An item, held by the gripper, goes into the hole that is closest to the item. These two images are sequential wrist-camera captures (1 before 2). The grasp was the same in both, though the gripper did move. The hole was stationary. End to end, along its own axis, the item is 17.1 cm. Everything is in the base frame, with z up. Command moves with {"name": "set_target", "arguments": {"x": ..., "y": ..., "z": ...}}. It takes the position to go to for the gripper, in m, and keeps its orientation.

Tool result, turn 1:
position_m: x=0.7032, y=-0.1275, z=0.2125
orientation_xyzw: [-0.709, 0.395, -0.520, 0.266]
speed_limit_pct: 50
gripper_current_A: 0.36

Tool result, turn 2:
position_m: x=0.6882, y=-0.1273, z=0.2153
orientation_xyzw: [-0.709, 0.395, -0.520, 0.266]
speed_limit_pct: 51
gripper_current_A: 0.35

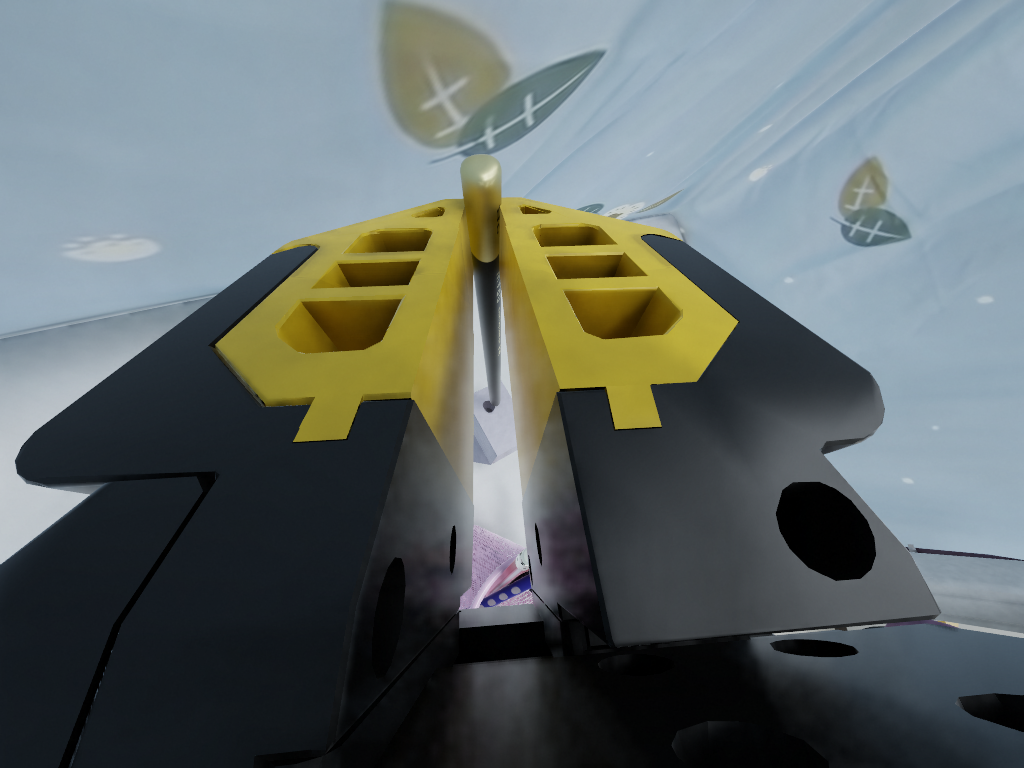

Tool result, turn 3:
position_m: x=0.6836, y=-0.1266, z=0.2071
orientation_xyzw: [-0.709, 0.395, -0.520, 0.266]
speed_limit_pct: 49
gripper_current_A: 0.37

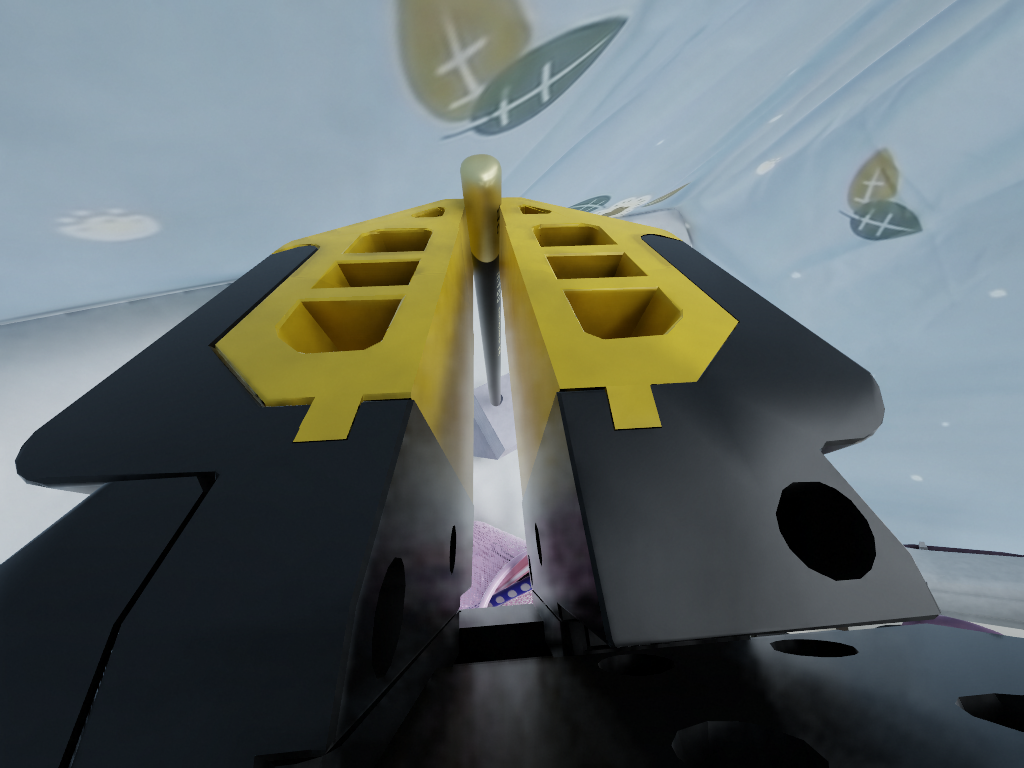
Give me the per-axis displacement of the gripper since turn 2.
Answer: x=-0.0046, y=0.0007, z=-0.0082
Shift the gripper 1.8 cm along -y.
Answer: {"name": "set_target", "arguments": {"x": 0.6836, "y": -0.1446, "z": 0.2071}}
